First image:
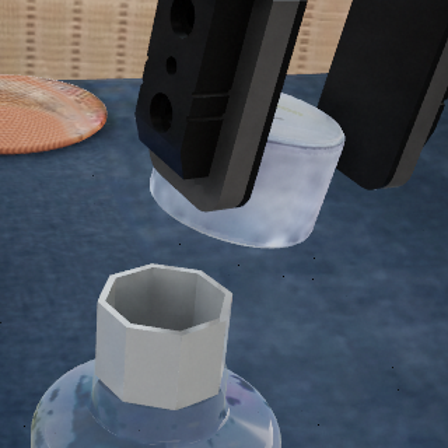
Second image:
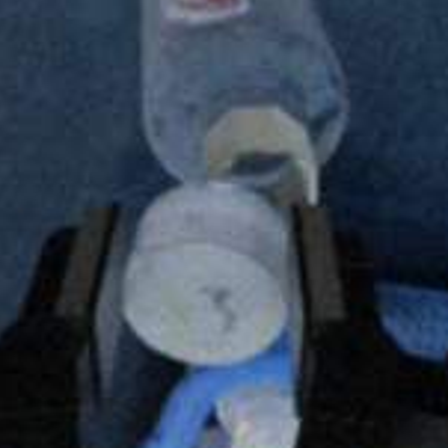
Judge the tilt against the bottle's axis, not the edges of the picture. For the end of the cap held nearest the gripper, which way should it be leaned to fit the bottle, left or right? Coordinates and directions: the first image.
left
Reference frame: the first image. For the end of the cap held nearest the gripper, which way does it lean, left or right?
right
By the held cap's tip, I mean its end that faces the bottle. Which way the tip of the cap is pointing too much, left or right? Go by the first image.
It points too much to the left.
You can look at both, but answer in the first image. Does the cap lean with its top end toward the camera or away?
away
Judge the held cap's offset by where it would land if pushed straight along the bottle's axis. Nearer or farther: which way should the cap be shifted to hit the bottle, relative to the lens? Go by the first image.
Nearer
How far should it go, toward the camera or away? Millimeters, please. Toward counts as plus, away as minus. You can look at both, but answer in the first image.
+6.4 mm
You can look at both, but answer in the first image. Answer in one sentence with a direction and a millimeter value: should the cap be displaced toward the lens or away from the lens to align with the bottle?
It should be displaced 6.4 mm toward the lens.
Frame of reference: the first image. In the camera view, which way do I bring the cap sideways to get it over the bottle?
To the left
